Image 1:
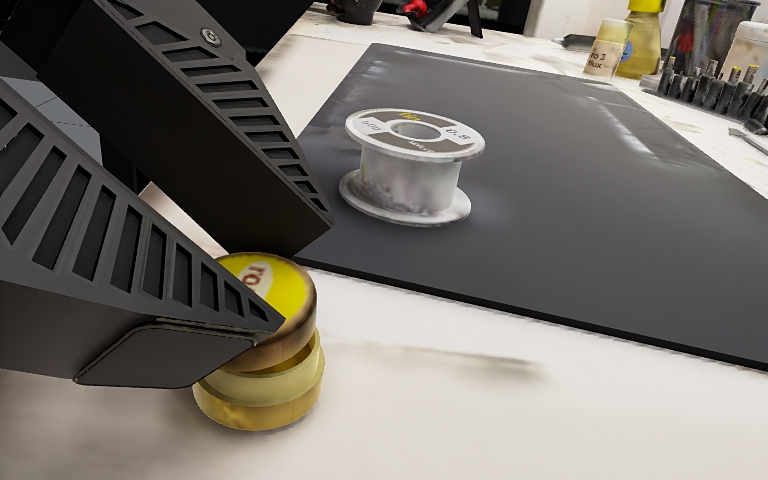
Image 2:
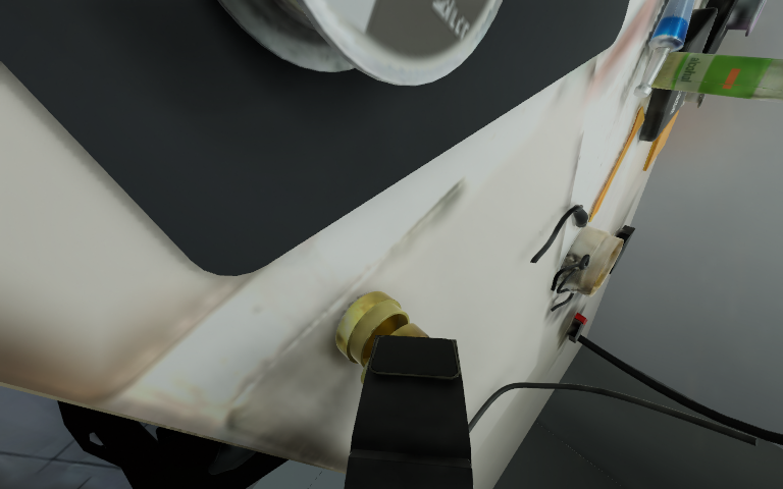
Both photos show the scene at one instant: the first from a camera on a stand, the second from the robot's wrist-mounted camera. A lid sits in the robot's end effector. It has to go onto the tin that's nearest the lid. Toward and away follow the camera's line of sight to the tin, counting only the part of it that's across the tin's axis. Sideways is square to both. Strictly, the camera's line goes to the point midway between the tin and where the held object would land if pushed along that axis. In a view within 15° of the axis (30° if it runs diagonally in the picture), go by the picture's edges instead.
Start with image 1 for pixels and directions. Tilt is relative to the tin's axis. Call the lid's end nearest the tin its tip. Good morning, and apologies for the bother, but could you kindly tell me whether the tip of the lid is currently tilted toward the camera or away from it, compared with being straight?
Away
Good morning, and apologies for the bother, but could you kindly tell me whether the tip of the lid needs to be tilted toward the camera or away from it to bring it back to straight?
Toward
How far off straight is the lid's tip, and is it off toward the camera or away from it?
7°, away from the camera
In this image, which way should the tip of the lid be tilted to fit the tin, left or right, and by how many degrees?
Left, 4 degrees
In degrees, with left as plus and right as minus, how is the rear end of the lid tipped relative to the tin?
+4°
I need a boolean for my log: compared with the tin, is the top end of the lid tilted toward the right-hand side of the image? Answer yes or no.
no
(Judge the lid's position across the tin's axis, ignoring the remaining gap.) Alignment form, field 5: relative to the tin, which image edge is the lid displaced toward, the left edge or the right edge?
Left edge
